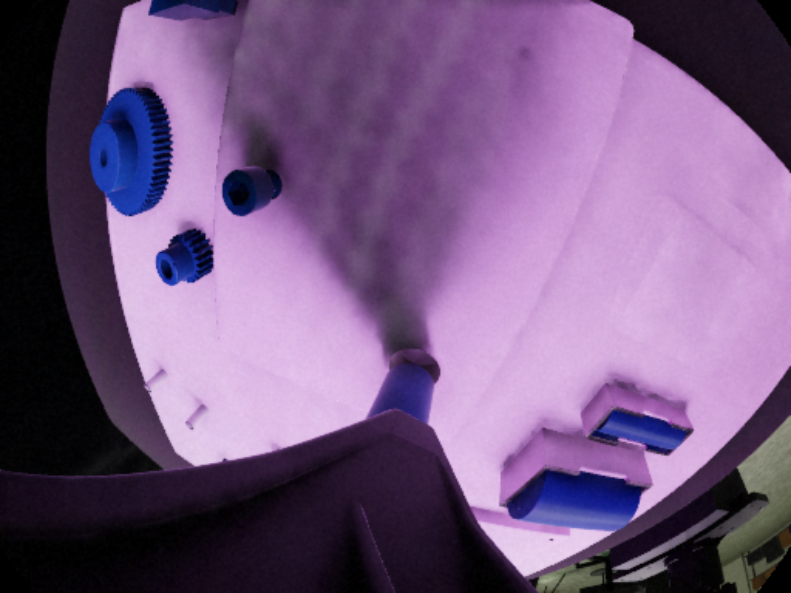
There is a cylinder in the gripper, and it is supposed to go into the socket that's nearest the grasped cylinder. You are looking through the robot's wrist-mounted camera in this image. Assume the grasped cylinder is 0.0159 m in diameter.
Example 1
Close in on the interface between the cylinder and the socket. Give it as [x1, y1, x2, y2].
[330, 320, 490, 480]
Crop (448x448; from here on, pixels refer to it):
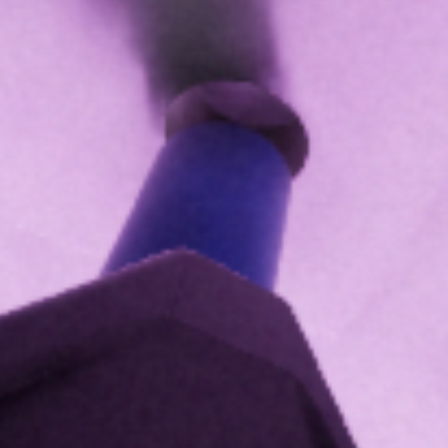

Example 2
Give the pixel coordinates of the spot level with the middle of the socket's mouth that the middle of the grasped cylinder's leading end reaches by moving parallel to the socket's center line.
(231, 150)

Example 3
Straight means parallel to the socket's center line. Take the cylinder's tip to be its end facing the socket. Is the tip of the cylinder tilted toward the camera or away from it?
away

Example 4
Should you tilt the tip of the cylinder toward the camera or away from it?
toward

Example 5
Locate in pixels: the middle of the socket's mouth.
(235, 140)

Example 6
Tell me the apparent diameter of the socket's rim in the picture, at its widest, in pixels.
147

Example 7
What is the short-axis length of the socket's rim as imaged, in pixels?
109

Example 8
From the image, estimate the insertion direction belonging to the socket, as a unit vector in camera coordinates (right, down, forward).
[0.25, -0.44, 0.86]

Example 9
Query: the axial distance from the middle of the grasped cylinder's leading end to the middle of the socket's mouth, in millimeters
5.7

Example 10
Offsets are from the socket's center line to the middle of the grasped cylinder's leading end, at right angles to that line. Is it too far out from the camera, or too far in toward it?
Too far out from the camera, 1.6 mm.

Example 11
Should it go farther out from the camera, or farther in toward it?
Farther in toward the camera, 1.6 mm.

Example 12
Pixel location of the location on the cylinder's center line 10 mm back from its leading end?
(208, 224)

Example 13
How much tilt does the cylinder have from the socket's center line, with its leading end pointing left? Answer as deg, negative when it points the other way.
1

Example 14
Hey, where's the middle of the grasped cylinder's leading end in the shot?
(221, 181)

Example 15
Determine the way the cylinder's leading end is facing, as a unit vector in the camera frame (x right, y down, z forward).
[0.18, -0.21, 0.96]

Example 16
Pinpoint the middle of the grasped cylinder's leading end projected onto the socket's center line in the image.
(225, 172)
